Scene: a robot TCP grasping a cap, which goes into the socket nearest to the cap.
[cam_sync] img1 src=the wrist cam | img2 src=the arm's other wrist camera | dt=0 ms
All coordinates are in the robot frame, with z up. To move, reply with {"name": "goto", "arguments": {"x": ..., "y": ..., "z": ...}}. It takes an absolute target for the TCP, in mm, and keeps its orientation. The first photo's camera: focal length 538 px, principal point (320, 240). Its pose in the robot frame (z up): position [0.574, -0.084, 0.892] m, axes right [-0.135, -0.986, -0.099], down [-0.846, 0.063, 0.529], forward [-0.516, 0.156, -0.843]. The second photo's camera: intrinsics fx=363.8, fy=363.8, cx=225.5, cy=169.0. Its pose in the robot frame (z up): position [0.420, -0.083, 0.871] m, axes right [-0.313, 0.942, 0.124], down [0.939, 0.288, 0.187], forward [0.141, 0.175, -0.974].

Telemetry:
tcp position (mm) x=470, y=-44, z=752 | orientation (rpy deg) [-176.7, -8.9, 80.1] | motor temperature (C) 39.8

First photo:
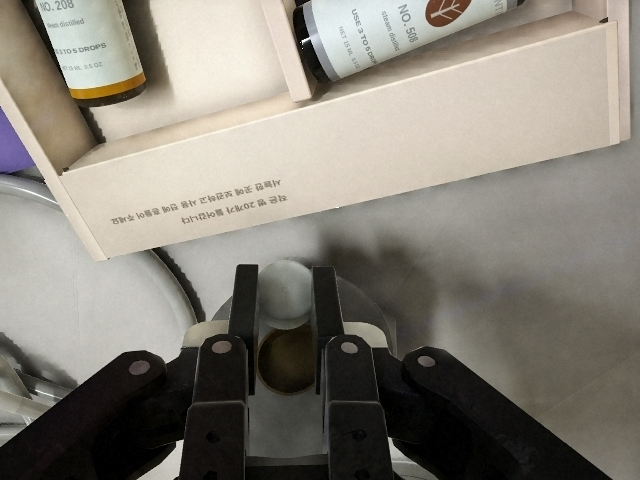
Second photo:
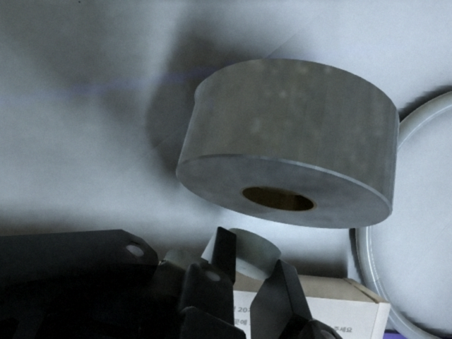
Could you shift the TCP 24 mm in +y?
{"name": "goto", "arguments": {"x": 470, "y": -20, "z": 752}}
